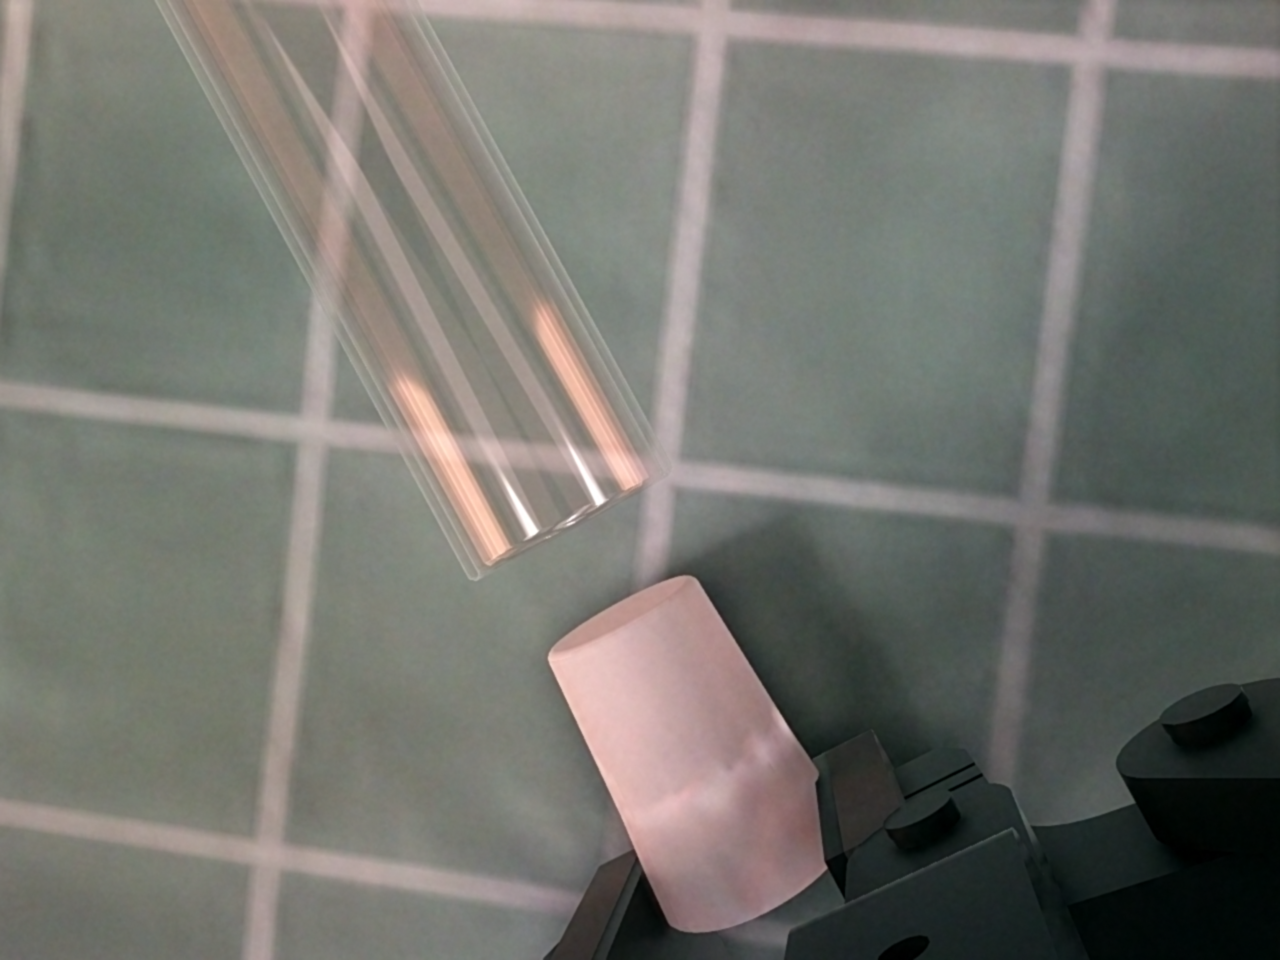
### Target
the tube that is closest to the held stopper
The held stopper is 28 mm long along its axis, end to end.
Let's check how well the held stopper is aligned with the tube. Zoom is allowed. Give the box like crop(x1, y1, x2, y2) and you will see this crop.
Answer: crop(360, 310, 1010, 960)
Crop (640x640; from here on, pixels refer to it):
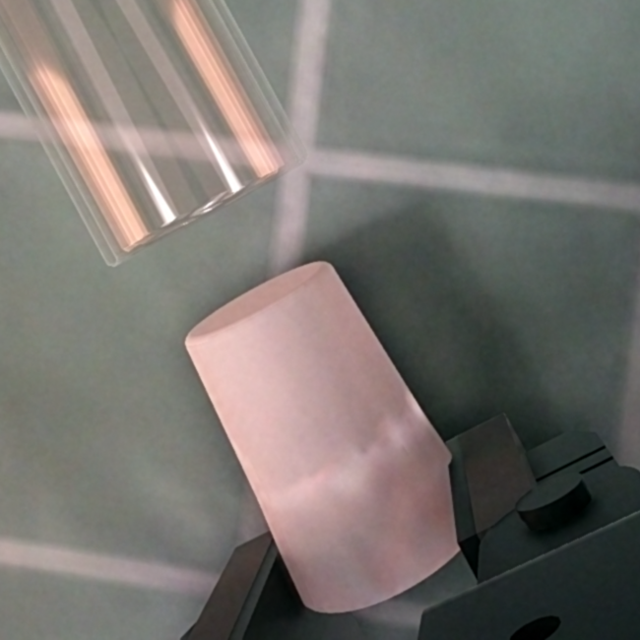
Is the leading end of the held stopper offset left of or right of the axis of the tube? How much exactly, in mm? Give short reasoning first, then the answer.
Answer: Leading end at (255, 298), tube at (210, 212)
Gap along the axis ≈ 9.1 mm
Pushed straight in, it lands at (209, 214)
Its miss has a component of 1.4 px left
Scale that way ≈ 10.99 px/mm
Offset = 1.4 / 10.99 = 0.1 mm
So: left, 0.1 mm
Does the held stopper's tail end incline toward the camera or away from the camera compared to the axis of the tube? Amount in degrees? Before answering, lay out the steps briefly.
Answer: If it were straight, the held stopper would be seen about 94° from end-on
It's seen about 98° from end-on
Its tail end leans 98 - 94 = 4° away from the camera, so its leading end points toward the camera
So: away, 4 degrees
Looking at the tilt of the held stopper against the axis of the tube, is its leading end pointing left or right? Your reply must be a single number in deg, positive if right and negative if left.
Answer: 0
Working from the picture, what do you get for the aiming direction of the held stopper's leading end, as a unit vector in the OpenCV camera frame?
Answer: [-0.47, -0.88, -0.05]
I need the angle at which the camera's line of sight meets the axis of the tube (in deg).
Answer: 89 degrees
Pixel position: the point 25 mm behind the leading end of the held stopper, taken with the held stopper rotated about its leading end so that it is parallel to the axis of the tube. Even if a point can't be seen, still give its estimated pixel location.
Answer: (381, 530)
